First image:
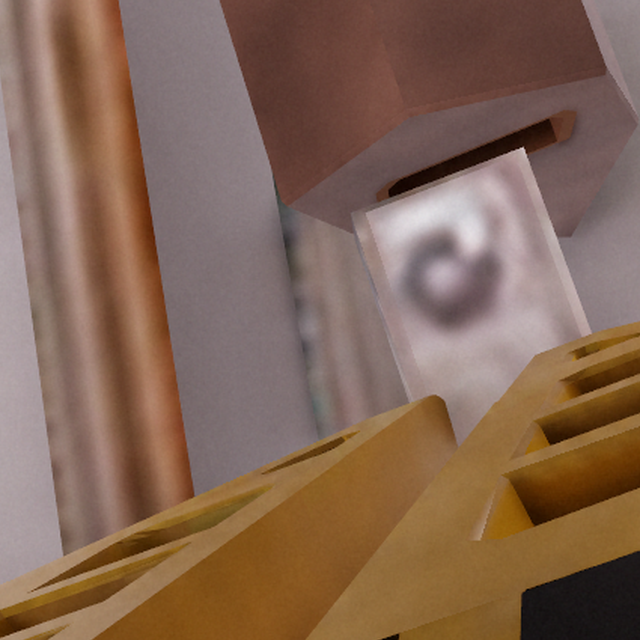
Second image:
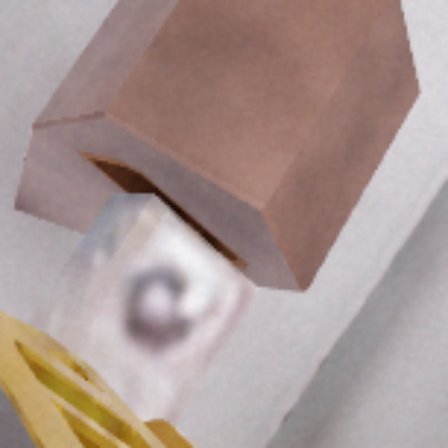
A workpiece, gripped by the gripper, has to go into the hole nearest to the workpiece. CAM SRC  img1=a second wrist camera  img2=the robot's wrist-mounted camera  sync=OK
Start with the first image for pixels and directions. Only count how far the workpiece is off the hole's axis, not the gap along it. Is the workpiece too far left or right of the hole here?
left
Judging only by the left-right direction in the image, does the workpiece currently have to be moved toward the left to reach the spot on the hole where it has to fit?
No
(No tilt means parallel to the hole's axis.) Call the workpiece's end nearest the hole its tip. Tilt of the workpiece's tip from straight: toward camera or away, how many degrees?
Toward, 2.2°
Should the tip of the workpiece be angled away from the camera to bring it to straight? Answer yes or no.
yes
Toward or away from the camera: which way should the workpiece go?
Away from the camera
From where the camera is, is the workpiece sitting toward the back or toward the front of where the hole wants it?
front
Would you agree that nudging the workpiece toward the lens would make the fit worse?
Yes
